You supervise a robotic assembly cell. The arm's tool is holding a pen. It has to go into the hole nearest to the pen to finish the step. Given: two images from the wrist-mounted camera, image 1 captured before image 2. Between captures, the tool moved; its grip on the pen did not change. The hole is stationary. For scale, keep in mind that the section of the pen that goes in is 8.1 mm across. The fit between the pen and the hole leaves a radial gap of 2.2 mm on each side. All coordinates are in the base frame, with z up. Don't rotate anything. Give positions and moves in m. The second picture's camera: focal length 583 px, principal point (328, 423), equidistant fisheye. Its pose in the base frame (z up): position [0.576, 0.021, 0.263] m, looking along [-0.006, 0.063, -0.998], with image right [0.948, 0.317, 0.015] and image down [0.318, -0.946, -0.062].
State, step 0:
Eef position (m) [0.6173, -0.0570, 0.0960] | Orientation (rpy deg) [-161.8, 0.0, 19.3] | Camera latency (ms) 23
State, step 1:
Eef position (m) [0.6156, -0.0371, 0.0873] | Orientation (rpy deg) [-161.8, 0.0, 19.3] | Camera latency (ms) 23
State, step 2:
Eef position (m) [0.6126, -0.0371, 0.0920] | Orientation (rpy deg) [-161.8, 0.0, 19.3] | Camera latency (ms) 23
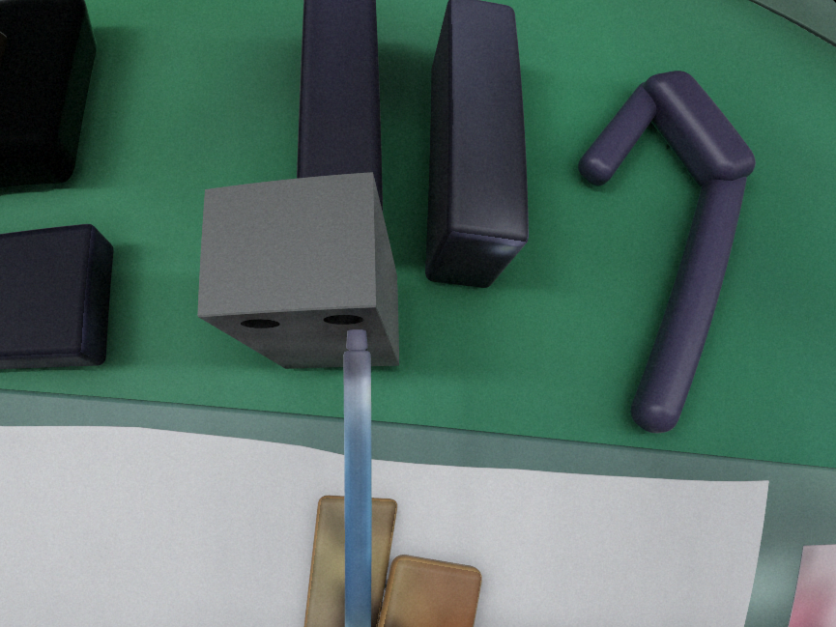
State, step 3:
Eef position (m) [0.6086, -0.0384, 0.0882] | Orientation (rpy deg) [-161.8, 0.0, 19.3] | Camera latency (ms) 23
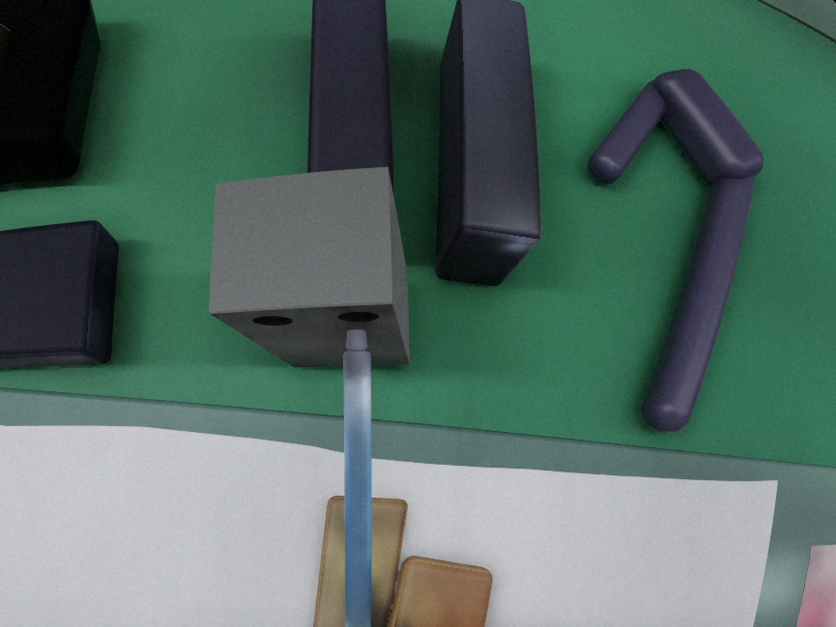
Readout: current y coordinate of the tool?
-0.0384
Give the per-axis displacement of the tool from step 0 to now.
[-0.0087, 0.0186, -0.0078]
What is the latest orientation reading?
[-161.8, 0.0, 19.3]
